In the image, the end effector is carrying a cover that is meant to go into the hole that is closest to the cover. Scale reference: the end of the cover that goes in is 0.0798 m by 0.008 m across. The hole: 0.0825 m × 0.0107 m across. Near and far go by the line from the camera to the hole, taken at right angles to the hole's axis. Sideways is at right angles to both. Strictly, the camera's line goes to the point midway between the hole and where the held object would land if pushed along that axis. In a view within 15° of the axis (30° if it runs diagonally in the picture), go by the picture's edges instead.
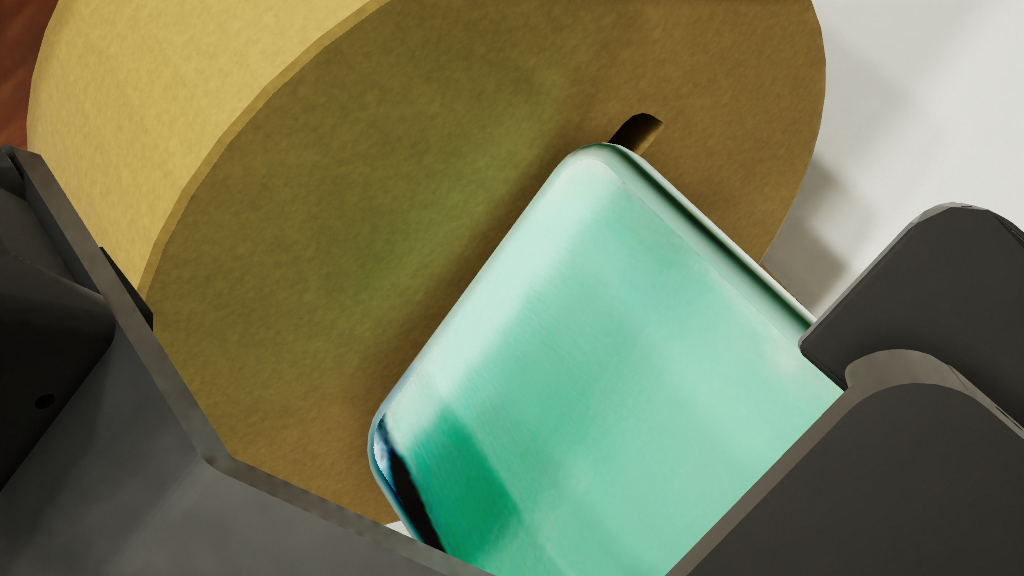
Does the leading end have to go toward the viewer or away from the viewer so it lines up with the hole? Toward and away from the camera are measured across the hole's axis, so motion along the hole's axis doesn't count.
Away
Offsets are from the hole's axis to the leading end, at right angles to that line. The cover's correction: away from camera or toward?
Away from the camera.
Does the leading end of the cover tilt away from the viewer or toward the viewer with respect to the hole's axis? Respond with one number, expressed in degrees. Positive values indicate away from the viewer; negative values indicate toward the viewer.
2
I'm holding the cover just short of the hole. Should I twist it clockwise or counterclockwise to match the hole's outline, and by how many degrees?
Clockwise, 2 degrees.
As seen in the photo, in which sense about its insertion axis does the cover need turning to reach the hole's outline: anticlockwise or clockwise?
clockwise
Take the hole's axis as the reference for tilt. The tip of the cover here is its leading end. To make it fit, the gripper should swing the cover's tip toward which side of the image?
Right
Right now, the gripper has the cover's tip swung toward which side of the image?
Left
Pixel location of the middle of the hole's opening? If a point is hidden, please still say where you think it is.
(517, 275)
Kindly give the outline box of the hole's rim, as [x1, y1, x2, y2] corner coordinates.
[388, 113, 663, 420]
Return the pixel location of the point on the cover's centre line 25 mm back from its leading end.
(544, 378)
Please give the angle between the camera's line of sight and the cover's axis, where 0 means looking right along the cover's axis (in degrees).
53
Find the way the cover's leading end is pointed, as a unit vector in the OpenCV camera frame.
[-0.52, -0.61, 0.59]
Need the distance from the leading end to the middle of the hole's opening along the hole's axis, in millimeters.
4.7
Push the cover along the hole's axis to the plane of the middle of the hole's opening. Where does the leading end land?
(460, 275)
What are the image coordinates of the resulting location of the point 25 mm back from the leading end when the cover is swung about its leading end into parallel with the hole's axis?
(541, 384)
